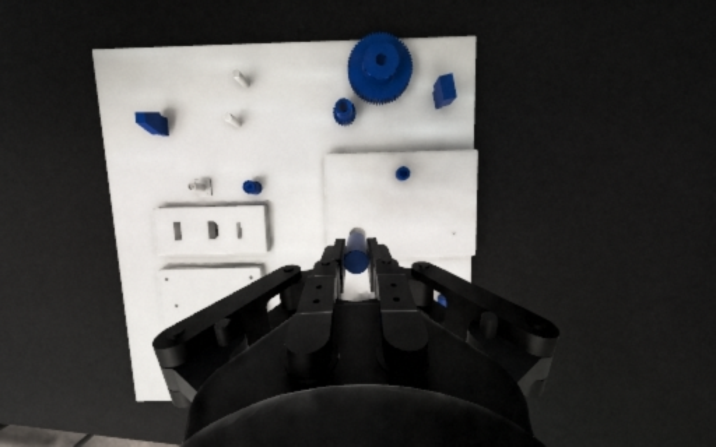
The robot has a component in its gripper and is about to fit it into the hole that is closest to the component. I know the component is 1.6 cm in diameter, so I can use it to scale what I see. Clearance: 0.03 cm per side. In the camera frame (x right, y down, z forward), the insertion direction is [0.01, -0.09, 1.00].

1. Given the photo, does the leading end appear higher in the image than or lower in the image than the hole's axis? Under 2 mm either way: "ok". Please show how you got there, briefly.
Leading end at (356, 241), hole at (357, 235)
Gap along the axis ≈ 35.3 mm
Pushed straight in, it lands at (357, 235)
Its miss has a component of 0.0 px toward the bottom of the picture
Scale that way ≈ 0.98 px/mm
Offset = 0.0 / 0.98 = 0.0 mm
So: ok

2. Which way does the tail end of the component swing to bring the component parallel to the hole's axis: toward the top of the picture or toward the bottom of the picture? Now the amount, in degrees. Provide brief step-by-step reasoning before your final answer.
Leading end at (356, 241)
30 mm back along its center line: (356, 252)
If it were straight, that would be at (355, 248)
The difference has a component of 4.2 px toward the bottom of the picture
At about 1.38 px/mm, that's 4.2 / 1.38 = 3.0 mm
Its tail end leans asin(3.0 / 30) = 6° that way, so its leading end points toward the top of the picture
So: Up, 6 degrees
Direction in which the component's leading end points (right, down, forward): [0.00, -0.19, 0.98]
